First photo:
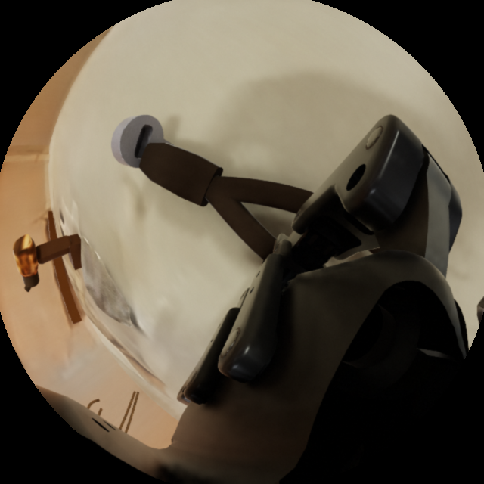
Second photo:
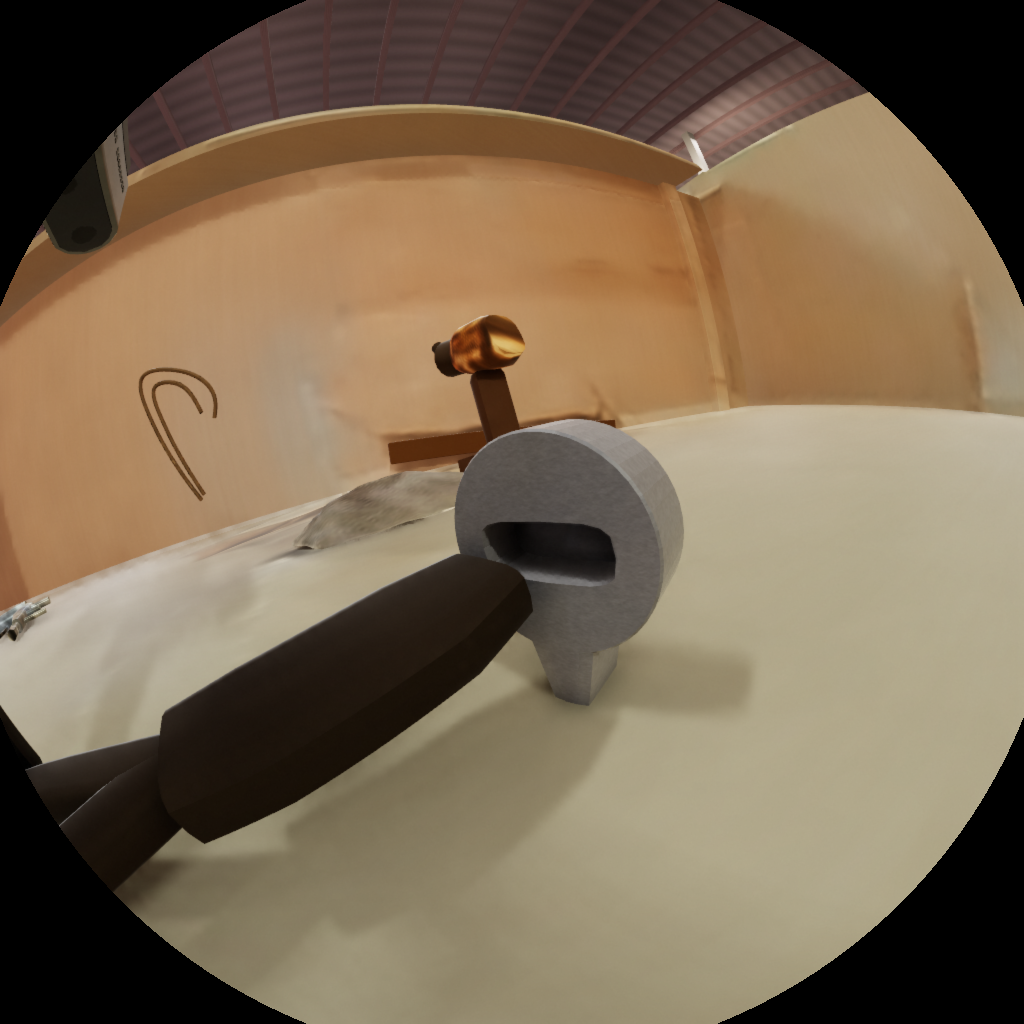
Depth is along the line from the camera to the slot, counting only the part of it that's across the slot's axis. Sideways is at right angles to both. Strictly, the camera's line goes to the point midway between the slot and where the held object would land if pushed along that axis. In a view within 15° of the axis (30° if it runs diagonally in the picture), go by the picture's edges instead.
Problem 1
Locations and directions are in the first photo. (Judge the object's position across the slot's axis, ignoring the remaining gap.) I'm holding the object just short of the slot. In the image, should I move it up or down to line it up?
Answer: up
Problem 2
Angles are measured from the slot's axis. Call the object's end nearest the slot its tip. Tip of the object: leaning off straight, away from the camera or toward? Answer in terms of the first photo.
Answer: Toward
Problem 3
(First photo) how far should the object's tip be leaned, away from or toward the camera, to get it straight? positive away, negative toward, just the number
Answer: +4°
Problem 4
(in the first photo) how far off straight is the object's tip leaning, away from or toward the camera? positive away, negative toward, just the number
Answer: -4°
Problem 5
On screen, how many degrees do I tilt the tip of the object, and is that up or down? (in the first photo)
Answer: 7°, down
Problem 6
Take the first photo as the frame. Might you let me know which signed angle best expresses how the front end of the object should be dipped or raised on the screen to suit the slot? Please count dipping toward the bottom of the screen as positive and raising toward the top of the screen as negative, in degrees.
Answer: +7°
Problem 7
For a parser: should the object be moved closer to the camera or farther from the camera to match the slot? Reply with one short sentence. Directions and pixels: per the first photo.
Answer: It should be moved closer to the camera.
